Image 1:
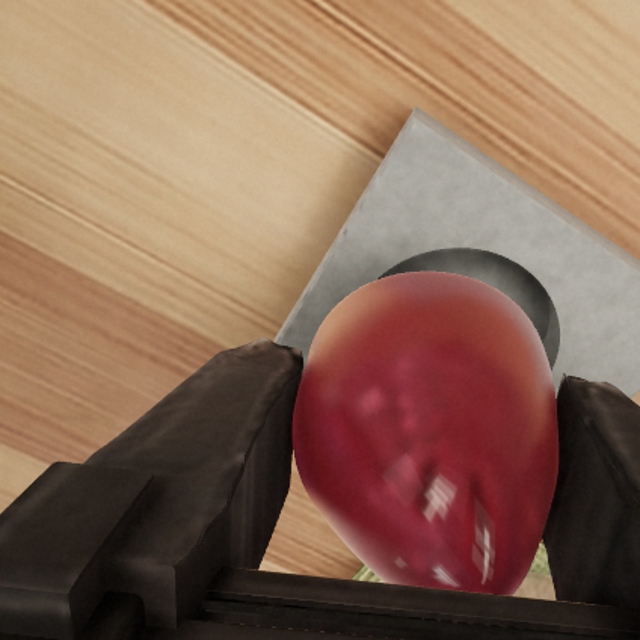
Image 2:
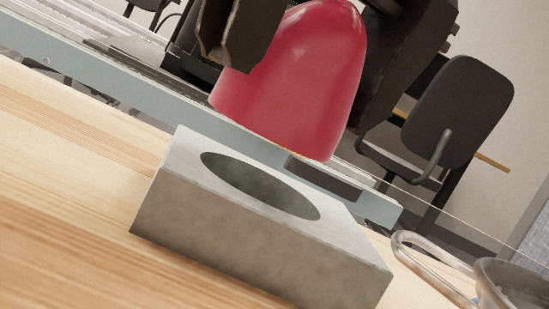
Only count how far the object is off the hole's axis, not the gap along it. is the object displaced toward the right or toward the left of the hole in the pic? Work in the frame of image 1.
toward the left

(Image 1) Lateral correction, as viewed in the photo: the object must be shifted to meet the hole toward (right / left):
Right

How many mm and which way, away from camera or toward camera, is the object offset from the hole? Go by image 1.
2.8 mm toward the camera.
